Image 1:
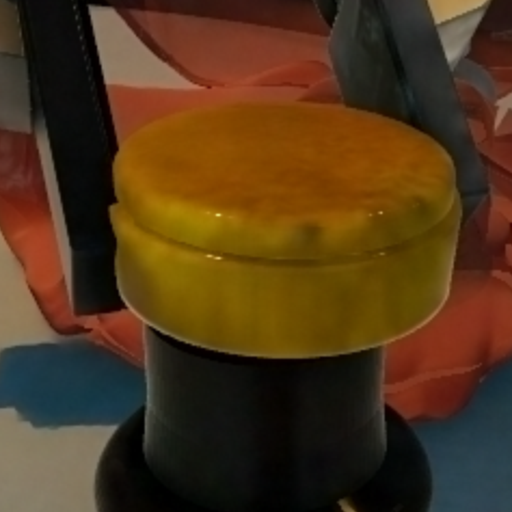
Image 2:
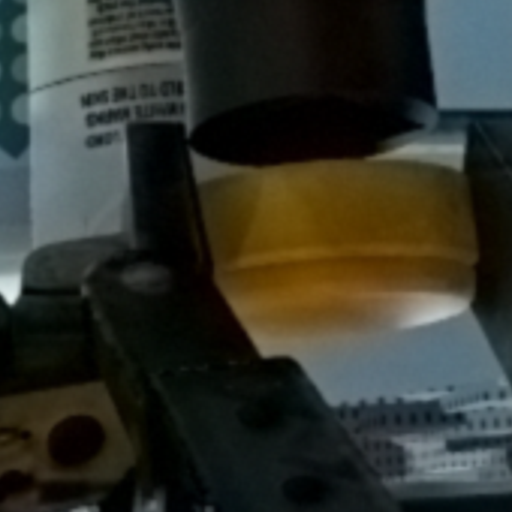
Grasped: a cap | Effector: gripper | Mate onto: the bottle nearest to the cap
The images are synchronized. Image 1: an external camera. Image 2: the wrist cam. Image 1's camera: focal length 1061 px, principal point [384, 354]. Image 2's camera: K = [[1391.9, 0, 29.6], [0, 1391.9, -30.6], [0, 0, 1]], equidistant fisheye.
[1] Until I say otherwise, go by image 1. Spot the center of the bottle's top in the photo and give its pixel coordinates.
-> [266, 301]
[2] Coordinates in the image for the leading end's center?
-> [285, 271]
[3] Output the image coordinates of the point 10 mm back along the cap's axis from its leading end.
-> [286, 194]
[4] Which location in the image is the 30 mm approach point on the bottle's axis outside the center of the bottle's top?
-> [264, 70]
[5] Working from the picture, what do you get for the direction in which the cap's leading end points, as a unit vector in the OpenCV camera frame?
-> [-0.06, 0.85, 0.52]
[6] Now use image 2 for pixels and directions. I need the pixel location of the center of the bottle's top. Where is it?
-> [313, 133]
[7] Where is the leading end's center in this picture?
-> [315, 201]
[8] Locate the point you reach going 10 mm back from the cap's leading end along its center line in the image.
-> [321, 278]
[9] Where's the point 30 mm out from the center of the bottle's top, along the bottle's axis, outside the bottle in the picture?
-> [330, 373]
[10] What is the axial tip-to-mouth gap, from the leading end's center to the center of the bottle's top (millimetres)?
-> 7 mm
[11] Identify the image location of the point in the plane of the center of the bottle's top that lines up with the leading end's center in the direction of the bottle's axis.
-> [310, 147]
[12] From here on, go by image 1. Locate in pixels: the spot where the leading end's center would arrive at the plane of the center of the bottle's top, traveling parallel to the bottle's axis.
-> [285, 323]
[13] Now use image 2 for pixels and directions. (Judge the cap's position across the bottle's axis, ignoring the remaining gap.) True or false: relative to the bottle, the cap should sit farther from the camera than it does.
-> False
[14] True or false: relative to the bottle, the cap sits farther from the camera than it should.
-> True
